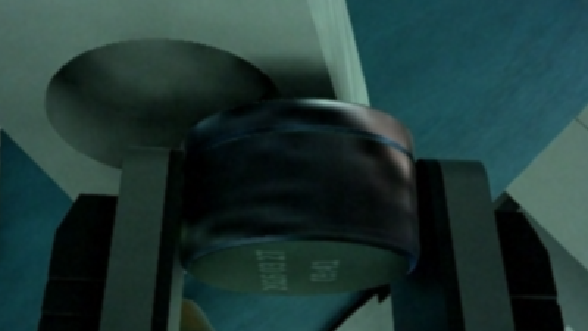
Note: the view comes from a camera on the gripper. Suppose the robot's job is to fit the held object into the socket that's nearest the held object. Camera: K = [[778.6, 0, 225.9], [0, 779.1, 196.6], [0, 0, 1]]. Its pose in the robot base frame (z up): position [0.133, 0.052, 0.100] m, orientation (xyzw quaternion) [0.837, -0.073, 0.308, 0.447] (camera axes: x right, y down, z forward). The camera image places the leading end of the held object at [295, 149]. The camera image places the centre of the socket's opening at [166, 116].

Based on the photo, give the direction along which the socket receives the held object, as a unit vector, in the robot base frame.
[0.57, 0.14, -0.81]
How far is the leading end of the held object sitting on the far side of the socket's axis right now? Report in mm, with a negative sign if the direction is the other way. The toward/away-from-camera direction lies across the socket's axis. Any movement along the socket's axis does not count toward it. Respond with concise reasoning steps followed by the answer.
Leading end at [295, 149], socket at [166, 116]
Gap along the axis ≈ 3.8 mm
Pushed straight in, it lands at [294, 124]
Its miss has a component of 5.9 px to the far side
Scale that way ≈ 4.47 px/mm
Offset = 5.9 / 4.47 = 1.3 mm
So: +1.3
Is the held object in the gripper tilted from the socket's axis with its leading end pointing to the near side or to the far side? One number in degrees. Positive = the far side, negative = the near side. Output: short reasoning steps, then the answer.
If it were straight, the held object would be seen about 58° from end-on
It's seen about 67° from end-on
Its tail end leans 67 - 58 = 9° to the far side, so its leading end points to the near side
So: -9
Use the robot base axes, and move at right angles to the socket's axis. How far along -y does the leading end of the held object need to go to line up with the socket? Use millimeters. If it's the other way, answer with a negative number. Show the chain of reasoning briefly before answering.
Move right ≈ -16.2 mm, along [0.79, 0.15, 0.59]
Move to the far side ≈ -1.3 mm, along [0.20, -0.98, -0.03]
y: -16.2 × 0.15 + -1.3 × -0.98 = -1.2 mm
So: +1.2
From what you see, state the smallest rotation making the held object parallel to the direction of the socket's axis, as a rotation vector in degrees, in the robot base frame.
[-7, -1, -5]
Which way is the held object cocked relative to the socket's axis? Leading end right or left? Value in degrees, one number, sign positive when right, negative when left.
0
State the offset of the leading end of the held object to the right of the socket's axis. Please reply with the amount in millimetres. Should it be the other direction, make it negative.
+16.2
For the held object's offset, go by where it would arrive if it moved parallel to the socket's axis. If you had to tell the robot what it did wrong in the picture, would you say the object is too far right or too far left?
I'd say it's too far right.
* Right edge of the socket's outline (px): [285, 118]
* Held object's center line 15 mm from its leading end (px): [298, 266]
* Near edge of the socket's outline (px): [156, 38]
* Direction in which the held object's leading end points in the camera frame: [0.01, -0.94, 0.34]
